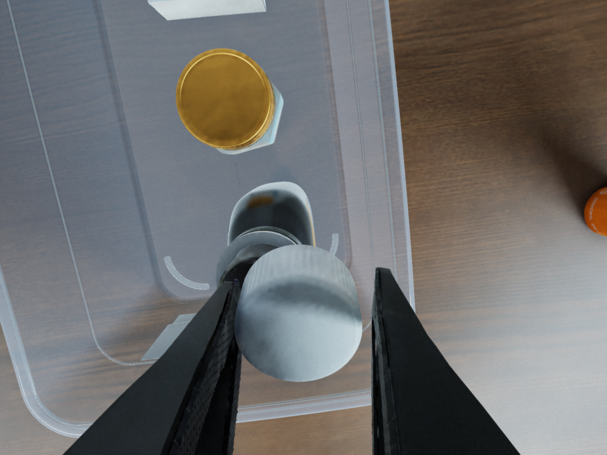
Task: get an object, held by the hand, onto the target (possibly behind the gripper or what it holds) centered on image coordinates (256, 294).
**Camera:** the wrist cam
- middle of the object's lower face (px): (298, 295)
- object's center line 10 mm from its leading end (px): (298, 317)
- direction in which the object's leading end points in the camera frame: [0.00, -0.38, 0.93]
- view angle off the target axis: 21°
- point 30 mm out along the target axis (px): (236, 345)
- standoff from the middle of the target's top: 0.40 cm
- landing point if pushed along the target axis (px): (299, 290)
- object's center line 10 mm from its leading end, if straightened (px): (297, 309)
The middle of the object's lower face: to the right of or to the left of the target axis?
right
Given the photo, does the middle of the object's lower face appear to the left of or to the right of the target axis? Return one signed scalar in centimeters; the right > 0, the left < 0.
+1.11
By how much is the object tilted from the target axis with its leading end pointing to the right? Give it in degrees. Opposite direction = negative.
-4
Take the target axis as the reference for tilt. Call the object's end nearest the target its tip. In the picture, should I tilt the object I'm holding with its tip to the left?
No
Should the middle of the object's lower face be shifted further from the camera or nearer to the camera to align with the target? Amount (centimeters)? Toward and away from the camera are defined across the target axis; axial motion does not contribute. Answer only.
0.41 cm further
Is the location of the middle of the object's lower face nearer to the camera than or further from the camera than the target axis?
nearer
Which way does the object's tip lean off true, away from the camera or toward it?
Toward
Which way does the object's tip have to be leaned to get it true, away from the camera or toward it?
Away
